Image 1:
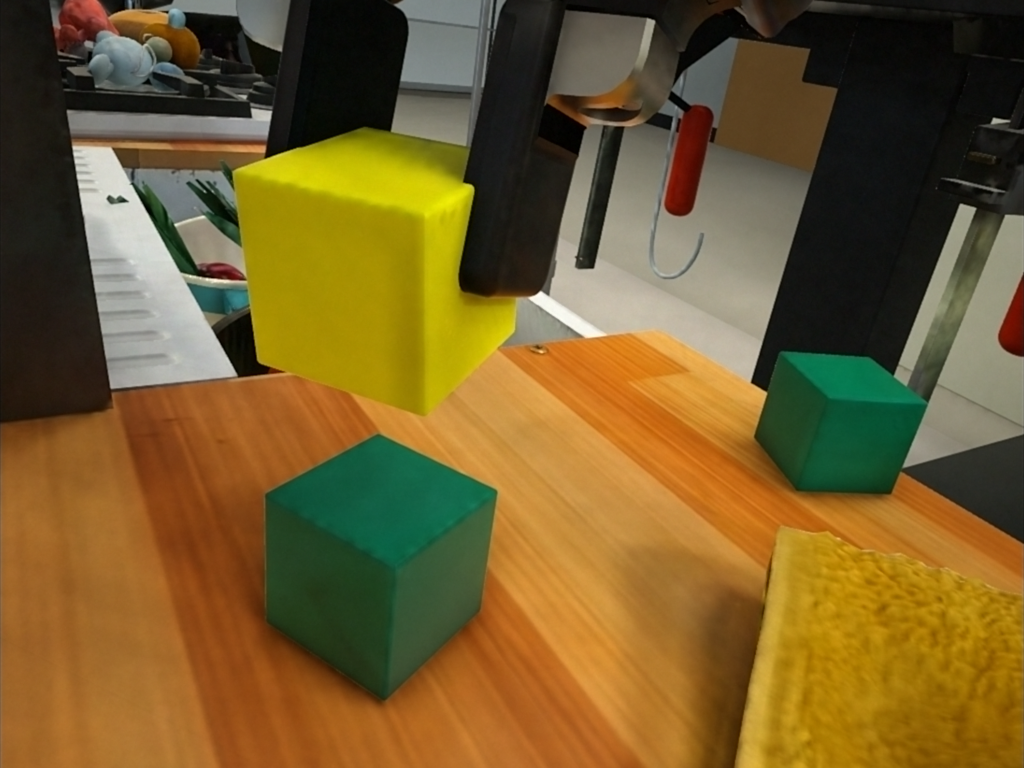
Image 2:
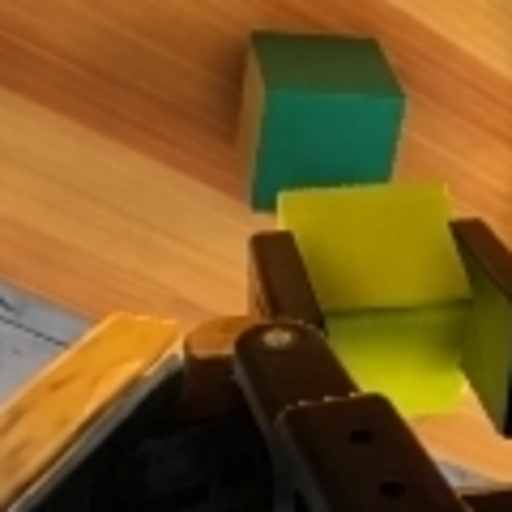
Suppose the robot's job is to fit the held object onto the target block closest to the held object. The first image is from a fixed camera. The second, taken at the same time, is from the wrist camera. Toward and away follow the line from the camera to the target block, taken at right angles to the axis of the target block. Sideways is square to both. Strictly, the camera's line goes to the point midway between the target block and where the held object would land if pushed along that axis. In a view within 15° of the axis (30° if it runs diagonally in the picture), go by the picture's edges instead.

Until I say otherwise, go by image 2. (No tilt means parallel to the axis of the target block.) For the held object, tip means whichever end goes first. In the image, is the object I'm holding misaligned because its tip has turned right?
Yes
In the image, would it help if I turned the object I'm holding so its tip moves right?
No
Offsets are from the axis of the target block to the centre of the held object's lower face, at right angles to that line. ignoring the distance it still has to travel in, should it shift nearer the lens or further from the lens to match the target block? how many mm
nearer the lens, 1.9 mm
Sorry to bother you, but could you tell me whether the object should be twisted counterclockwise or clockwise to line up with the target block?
Clockwise
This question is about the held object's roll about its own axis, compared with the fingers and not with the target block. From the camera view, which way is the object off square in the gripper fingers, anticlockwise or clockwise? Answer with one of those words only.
anticlockwise
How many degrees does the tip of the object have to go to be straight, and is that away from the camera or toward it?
6°, away from the camera
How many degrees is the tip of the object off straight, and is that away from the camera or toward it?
6°, toward the camera
